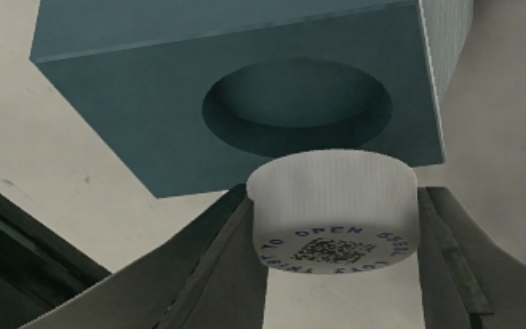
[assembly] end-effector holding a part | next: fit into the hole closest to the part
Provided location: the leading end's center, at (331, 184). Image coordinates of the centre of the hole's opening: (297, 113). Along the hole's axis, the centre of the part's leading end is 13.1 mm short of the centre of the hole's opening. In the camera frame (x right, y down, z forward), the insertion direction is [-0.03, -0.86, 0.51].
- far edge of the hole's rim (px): (300, 159)
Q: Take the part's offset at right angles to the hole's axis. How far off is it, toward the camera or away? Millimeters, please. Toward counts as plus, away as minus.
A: -3.2 mm
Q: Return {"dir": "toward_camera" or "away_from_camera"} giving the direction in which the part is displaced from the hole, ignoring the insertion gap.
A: {"dir": "away_from_camera"}
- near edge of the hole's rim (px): (294, 58)
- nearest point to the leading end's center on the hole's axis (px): (298, 177)
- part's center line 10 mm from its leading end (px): (333, 238)
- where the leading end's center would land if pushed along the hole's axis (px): (329, 122)
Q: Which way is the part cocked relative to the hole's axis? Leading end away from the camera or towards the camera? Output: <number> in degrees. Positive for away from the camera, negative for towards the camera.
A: -4
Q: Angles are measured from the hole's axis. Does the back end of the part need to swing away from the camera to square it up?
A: No
